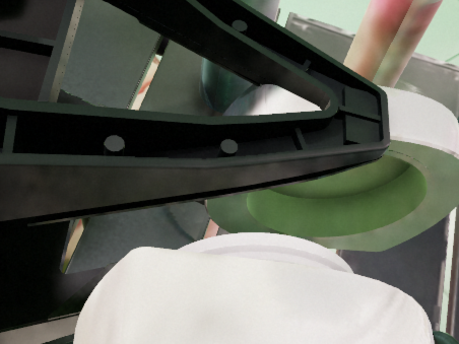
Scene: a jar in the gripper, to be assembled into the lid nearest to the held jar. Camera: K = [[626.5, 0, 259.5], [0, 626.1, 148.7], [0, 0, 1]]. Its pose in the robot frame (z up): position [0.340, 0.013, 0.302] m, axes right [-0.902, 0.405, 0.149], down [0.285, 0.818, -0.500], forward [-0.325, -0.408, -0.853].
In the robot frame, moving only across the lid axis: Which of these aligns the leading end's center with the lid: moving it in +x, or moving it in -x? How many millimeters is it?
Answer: -x, 18.7 mm
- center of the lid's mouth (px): (336, 200)
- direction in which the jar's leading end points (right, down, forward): [-0.02, -0.72, 0.69]

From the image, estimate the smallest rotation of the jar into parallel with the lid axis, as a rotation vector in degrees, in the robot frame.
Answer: [-10, 4, 2]
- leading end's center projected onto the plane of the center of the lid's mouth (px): (247, 166)

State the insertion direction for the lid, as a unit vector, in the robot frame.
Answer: [-0.38, -0.92, -0.04]

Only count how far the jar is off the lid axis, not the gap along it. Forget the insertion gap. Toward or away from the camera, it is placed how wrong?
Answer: Too much toward the camera

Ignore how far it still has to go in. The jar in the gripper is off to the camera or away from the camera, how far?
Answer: To the camera, 16.5 mm.
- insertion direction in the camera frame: [-0.04, -0.84, 0.54]
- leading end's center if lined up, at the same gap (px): (349, 318)
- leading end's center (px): (251, 295)
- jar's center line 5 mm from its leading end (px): (252, 322)

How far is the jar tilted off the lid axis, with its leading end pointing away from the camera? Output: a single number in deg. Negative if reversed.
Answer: 11
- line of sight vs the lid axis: 63°
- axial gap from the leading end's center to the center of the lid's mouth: 25.4 mm
